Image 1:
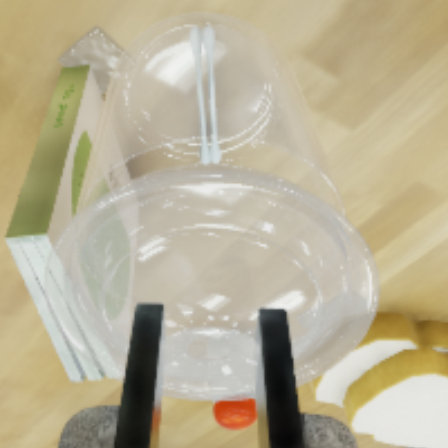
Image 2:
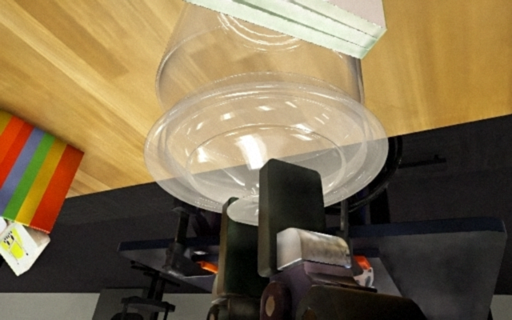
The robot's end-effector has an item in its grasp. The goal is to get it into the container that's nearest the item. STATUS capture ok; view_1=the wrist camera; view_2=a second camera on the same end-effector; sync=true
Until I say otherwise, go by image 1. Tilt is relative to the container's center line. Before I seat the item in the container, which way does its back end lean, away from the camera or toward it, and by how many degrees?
Toward the camera, by 6 degrees.
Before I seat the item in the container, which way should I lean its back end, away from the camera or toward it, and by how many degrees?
Away from the camera, by 6 degrees.
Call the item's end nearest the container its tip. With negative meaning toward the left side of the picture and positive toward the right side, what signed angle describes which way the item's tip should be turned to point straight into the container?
-3°
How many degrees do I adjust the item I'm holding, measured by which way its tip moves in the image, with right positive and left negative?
-3°
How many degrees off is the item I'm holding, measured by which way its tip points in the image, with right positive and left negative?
3°
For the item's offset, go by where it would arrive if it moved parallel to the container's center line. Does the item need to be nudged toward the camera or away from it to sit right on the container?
Away from it
